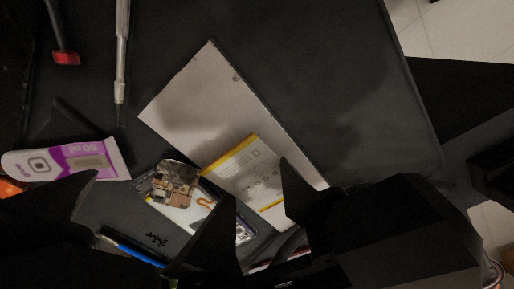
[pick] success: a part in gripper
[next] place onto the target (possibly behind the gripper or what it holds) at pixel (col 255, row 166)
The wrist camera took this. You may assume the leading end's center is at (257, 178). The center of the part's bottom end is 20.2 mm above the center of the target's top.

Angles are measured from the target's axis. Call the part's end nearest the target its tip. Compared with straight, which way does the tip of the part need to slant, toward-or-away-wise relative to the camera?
Away from the camera
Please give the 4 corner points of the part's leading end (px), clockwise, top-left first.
(198, 170), (252, 130), (308, 185), (260, 209)
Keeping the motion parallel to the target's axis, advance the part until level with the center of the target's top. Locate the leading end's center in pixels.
(256, 165)
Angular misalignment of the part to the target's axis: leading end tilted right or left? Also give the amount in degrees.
left, 1°
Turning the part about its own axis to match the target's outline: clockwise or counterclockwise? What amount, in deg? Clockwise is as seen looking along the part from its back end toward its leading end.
clockwise, 1°
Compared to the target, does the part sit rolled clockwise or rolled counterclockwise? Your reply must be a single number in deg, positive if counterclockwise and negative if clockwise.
1
